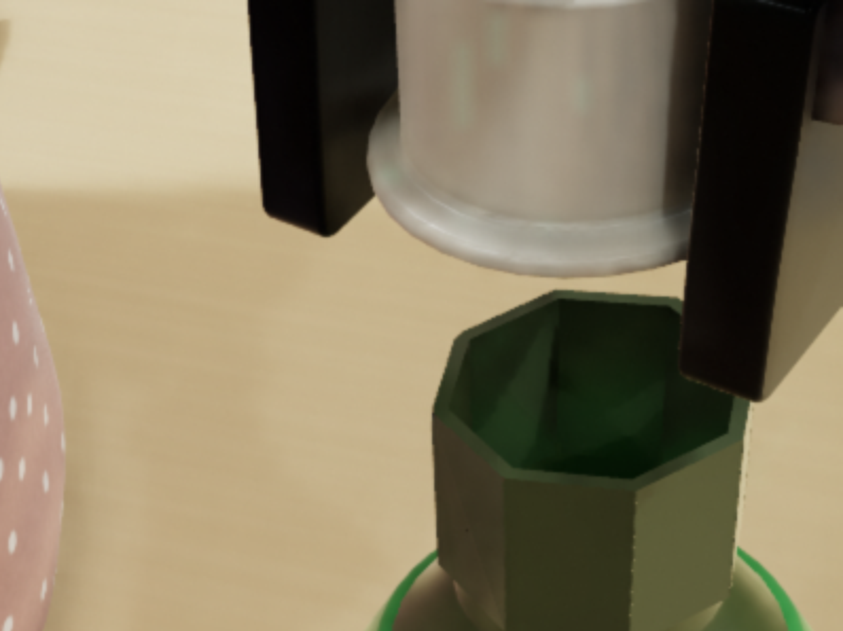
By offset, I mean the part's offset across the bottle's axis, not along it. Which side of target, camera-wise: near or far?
Far.

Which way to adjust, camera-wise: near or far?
Near.

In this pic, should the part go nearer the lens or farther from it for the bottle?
Nearer

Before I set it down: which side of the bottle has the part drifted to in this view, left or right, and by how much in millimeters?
Left, 1.6 millimeters
